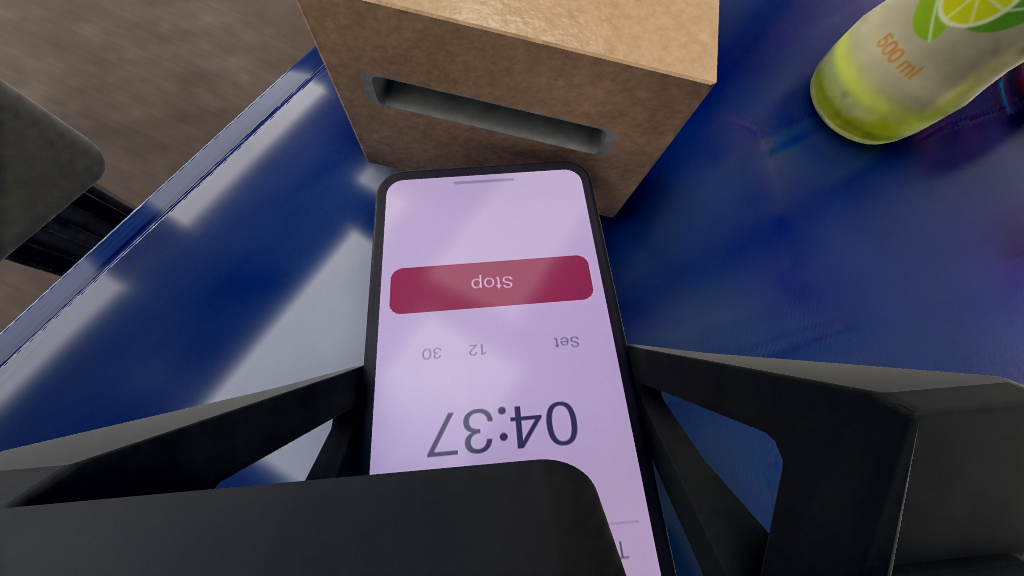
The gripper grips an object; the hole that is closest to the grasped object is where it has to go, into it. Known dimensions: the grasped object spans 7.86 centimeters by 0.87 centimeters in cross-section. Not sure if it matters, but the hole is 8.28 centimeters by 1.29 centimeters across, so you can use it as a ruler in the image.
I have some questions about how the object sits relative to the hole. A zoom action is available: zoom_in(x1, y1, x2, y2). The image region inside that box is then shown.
zoom_in(140, 10, 650, 520)
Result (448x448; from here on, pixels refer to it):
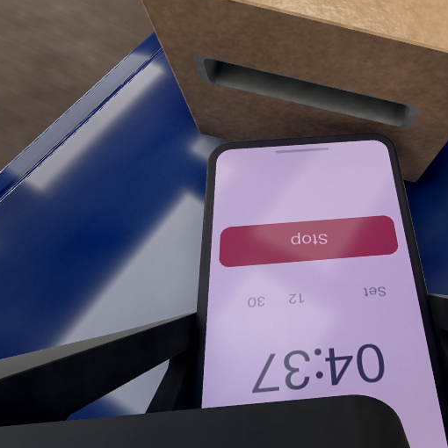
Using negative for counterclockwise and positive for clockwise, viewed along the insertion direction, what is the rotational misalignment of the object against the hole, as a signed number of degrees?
-6°
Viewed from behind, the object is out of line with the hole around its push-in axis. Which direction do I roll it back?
Clockwise
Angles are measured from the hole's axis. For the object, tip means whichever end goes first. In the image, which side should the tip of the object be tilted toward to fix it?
Right
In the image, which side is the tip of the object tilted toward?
Left
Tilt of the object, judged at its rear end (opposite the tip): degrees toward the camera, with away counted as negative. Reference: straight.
9°
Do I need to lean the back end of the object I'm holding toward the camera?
No.
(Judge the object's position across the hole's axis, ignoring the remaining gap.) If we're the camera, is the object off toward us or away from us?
away from us
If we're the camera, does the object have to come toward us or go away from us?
toward us
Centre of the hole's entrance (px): x=307, y=94
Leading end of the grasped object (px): x=302, y=141
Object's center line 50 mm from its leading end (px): x=309, y=247
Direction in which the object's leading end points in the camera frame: [-0.09, -0.91, 0.40]
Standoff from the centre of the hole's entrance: 0.0125 m
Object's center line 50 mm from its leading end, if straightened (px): x=274, y=249
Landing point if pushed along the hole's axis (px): x=308, y=118
